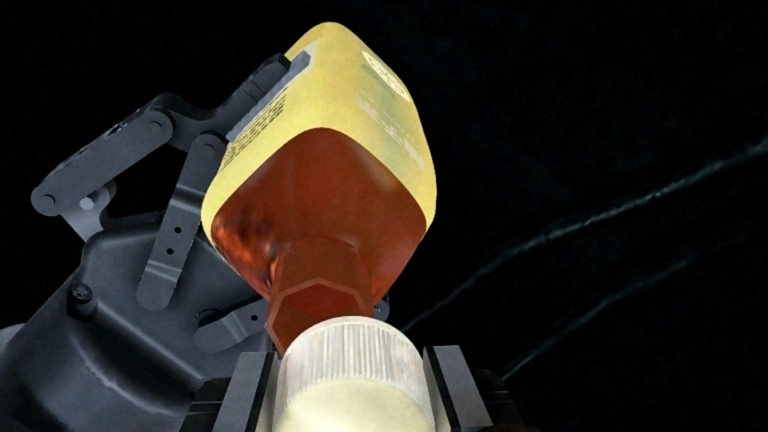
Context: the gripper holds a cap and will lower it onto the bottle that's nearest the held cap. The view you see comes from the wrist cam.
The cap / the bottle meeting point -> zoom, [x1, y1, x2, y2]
[240, 172, 500, 432]
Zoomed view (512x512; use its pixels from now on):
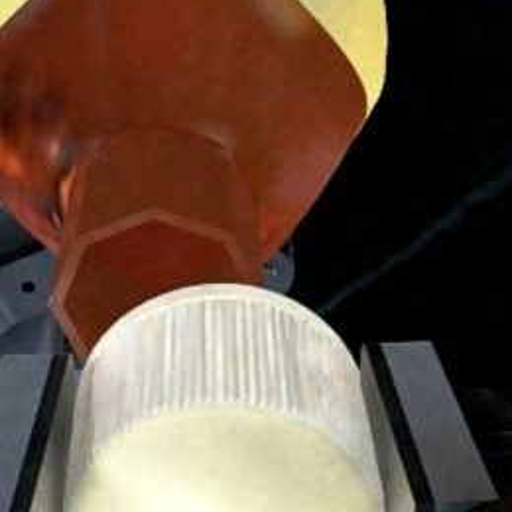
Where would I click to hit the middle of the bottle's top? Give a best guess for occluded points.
(157, 303)
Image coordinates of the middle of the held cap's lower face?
(223, 414)
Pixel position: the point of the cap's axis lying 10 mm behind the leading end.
(224, 463)
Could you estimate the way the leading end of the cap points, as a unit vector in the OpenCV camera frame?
[-0.05, -0.28, 0.96]
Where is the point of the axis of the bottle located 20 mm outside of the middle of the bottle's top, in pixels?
(153, 405)
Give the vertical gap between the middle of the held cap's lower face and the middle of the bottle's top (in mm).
17.0
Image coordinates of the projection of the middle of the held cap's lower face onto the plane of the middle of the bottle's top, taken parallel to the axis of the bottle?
(220, 327)
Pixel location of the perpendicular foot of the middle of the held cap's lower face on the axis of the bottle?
(154, 388)
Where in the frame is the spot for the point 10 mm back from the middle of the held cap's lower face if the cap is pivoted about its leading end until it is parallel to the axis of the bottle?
(225, 473)
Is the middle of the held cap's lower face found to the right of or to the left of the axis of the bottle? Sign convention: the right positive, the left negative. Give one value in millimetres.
7.2
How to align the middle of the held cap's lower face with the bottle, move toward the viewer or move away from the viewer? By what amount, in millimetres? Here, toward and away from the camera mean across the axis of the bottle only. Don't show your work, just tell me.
3.3 mm toward
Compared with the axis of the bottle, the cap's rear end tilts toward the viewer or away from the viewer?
Toward
